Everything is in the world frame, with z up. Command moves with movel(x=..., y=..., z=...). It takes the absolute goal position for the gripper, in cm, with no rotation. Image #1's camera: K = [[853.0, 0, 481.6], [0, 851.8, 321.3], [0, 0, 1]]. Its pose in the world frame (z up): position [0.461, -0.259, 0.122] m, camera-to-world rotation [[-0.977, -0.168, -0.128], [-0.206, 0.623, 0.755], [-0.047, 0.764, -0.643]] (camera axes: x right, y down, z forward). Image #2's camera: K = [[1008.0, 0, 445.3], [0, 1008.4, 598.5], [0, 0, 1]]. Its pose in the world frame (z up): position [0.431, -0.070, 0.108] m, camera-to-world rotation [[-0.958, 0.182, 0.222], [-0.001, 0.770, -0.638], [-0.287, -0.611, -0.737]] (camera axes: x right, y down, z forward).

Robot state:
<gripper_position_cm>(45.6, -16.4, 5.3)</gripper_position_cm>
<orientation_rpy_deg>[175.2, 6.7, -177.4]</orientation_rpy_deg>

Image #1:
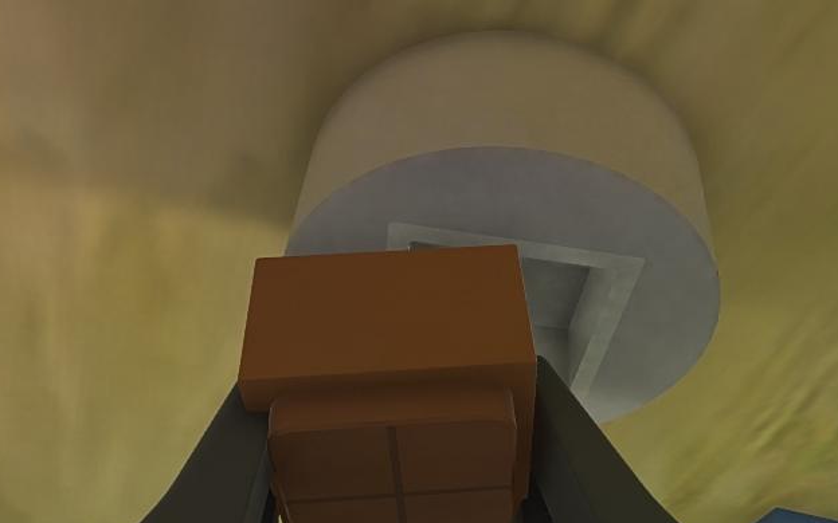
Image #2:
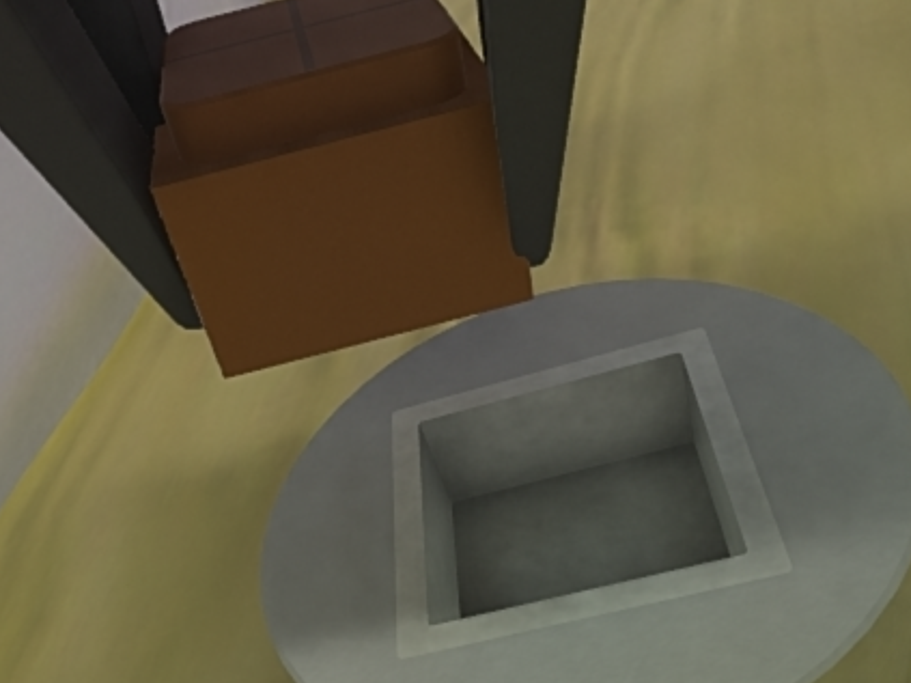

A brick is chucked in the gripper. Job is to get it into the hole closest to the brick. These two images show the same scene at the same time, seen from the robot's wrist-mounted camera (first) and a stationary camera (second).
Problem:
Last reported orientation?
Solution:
[175.2, 6.7, -177.4]

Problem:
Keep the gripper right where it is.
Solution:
movel(x=45.6, y=-16.4, z=5.3)

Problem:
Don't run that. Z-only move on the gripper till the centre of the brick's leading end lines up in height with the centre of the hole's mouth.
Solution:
movel(x=45.6, y=-16.4, z=3.2)
